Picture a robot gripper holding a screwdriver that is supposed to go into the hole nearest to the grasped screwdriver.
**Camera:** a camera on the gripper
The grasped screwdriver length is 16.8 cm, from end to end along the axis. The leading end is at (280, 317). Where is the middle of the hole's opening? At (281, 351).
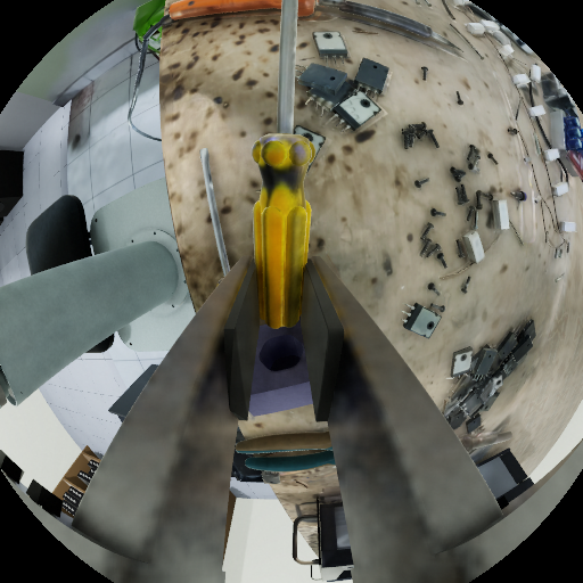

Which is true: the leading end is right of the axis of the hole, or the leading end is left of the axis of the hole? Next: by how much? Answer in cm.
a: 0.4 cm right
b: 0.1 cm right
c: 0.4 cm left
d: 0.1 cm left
a
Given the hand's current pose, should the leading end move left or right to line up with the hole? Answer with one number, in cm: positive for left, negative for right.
+0.4
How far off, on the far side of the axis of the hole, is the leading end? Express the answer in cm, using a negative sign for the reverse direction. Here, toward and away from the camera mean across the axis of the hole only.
+0.9
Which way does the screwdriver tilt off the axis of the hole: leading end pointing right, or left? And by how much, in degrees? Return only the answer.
Left, 12.6 degrees
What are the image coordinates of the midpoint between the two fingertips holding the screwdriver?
(281, 292)
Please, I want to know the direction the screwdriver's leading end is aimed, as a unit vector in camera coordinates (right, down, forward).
[-0.04, 0.79, 0.61]
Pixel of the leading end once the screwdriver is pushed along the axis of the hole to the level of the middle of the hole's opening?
(285, 333)
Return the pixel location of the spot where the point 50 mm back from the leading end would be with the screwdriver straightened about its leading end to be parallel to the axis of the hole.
(246, 203)
